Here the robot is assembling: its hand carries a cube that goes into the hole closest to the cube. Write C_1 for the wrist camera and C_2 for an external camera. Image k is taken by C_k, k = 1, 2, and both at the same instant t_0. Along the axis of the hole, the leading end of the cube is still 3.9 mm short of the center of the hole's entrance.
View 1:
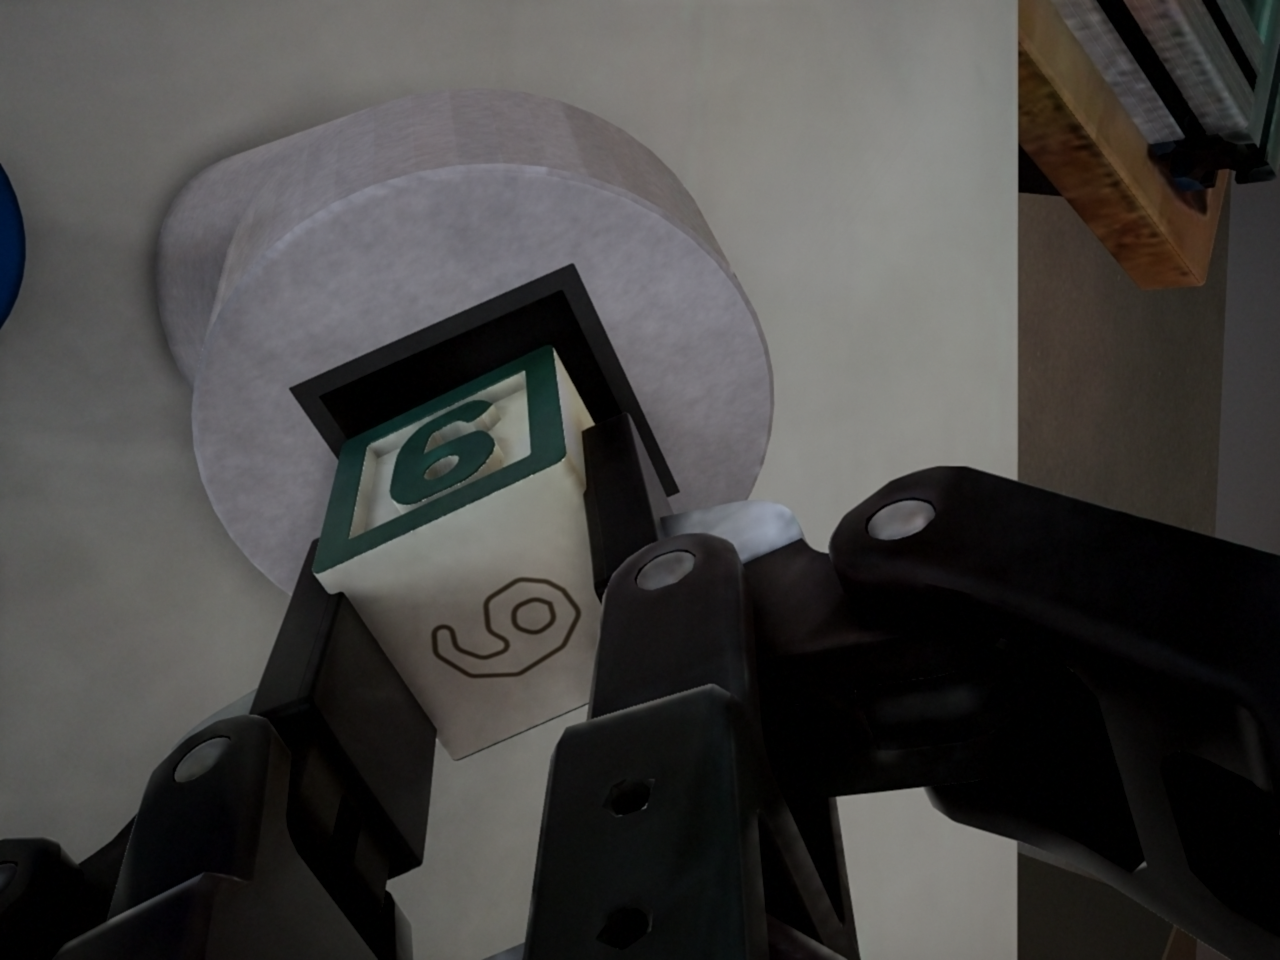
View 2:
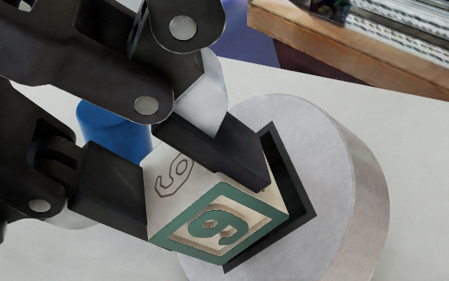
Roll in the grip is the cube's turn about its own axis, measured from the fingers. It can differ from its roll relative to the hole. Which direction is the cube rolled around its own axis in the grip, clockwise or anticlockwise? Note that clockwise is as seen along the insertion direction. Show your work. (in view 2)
Across its leading end, its midline runs from [211, 227] to [275, 178]
Square in the fingers, that would run from [210, 226] to [276, 179]
So it's rolled about 2° anticlockwise
So: anticlockwise
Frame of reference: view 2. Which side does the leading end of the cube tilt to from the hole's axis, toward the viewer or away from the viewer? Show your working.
If it were straight, the cube would be seen about 40° from end-on
It's seen about 46° from end-on
Its back end leans 46 - 40 = 6° away from the viewer, so its leading end points toward the viewer
So: toward
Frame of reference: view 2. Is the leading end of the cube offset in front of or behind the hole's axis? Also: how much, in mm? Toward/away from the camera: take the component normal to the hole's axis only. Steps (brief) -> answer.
View 2: leading end at [242, 204], hole at [249, 195]
View 1: leading end at [501, 485], hole at [496, 443]
Let g be the gap along the axis, d the offset away from view 2's camera, and s the offset downward in view 2
s ≈ 3.5 mm
In view 2 it looks 1.1 mm out along the axis: 0.64 g + 0.77 d - 0.01 s = 1.1
In view 1 it looks 5.5 mm out along the axis: 0.56 g - 0.4 d + 0.72 s = 5.5
Solving: g = 4.0 mm, d = -1.9 mm
So: 1.9 mm in front
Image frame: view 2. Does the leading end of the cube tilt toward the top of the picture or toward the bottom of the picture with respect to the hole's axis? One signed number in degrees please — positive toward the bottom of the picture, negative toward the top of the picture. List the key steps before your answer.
Leading end at [242, 204]
30 mm back along its center line: [174, 171]
If it were straight, that would be at [177, 181]
The difference has a component of 8.8 px toward the top of the picture
At about 3.53 px/mm, that's 8.8 / 3.53 = 2.5 mm
Its back end leans asin(2.5 / 30) = 5° that way, so its leading end points toward the bottom of the picture
So: +5
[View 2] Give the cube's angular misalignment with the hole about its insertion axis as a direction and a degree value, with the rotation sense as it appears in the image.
anticlockwise 2 deg
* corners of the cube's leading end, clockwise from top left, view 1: [340, 442], [552, 342], [650, 525], [456, 612]
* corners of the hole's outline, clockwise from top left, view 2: [202, 181], [269, 130], [306, 212], [227, 263]
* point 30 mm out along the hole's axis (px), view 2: [187, 172]
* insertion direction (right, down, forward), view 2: [0.64, 0.31, 0.70]
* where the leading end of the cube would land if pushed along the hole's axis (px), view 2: [249, 206]
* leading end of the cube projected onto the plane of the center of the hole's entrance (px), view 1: [499, 468]
